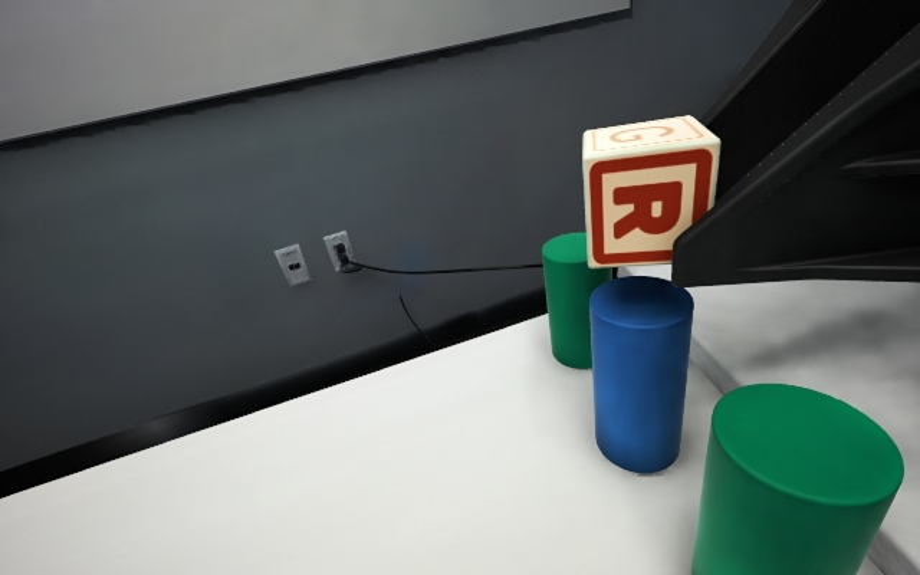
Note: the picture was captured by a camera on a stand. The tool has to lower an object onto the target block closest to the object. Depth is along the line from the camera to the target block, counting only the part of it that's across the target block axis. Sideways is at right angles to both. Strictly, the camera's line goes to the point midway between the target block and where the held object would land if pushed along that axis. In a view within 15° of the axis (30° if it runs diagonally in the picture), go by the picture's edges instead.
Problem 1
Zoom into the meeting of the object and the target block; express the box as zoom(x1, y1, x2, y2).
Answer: zoom(530, 110, 860, 440)
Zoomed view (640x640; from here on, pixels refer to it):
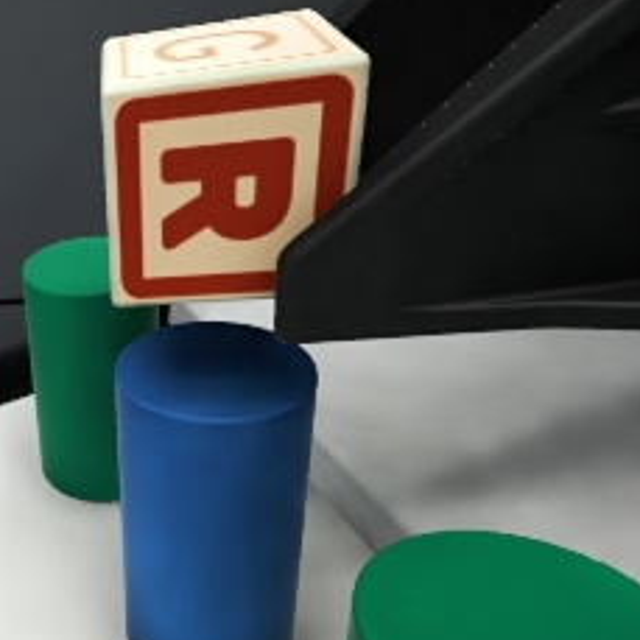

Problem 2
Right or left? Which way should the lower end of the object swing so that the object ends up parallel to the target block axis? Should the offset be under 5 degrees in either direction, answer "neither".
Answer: neither

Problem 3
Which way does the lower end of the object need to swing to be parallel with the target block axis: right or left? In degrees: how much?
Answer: Left, 1 degree

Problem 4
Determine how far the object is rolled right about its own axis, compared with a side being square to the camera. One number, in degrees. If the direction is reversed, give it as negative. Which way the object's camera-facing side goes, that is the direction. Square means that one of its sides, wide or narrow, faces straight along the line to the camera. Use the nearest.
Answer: 6

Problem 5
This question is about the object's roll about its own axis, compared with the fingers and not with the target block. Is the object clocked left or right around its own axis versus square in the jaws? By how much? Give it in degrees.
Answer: Left, 12 degrees
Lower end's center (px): [212, 256]
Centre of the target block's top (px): [212, 364]
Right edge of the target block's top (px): [318, 367]
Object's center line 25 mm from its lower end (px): [214, 77]
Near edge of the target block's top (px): [210, 420]
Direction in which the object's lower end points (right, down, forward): [0.19, 0.86, 0.47]
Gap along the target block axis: 18.2 mm
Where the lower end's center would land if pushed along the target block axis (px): [210, 365]
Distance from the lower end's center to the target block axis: 0.3 mm
